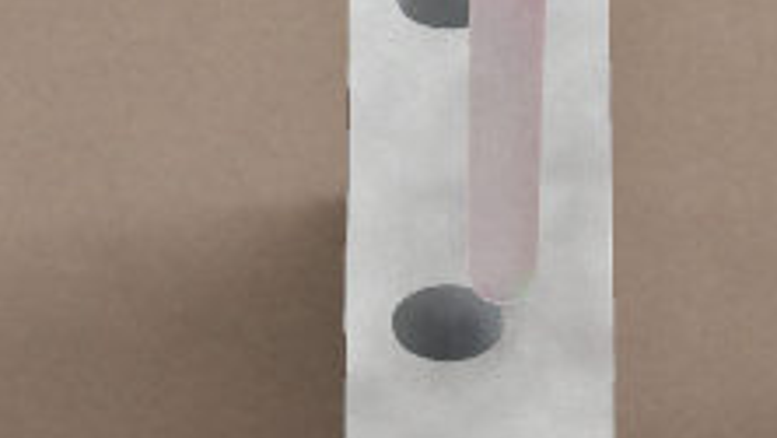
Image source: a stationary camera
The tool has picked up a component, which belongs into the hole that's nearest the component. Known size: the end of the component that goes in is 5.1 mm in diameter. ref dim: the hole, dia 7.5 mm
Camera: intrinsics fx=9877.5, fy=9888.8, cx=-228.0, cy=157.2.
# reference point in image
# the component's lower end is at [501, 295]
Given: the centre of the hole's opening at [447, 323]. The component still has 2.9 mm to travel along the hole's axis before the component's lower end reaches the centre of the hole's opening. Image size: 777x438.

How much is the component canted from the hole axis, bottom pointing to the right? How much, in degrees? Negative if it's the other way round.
-1

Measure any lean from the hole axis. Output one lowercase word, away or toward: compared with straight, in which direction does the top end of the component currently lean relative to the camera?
away

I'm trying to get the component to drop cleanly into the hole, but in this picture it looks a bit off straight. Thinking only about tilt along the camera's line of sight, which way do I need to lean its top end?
Toward the camera

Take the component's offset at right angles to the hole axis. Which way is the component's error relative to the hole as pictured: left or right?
Right

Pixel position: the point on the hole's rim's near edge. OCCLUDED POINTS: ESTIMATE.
[447, 362]

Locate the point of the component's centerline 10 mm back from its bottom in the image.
[504, 164]

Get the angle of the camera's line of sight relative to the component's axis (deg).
61 degrees

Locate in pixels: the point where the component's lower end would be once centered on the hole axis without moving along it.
[447, 291]

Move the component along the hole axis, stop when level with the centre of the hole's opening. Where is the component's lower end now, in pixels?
[500, 327]
